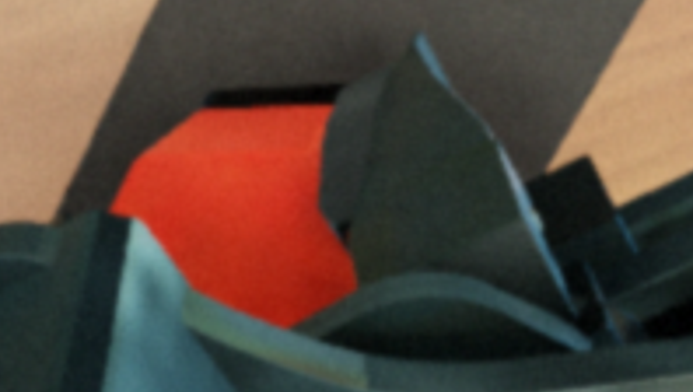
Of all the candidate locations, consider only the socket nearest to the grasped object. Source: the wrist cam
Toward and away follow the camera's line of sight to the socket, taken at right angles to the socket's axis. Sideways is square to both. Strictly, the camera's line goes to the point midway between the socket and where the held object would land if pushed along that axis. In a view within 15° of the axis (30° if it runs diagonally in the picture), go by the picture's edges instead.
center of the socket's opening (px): (289, 203)
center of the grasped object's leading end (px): (279, 229)
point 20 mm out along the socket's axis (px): (270, 249)
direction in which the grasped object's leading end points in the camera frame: [0.11, -0.20, 0.97]
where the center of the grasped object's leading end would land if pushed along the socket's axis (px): (289, 204)
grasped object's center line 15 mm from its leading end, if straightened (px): (264, 268)
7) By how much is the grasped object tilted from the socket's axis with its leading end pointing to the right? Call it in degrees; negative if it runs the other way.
+3
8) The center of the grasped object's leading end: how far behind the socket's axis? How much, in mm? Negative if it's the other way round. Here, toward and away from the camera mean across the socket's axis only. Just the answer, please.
+0.1
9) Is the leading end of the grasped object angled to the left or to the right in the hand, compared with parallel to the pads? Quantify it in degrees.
0 degrees
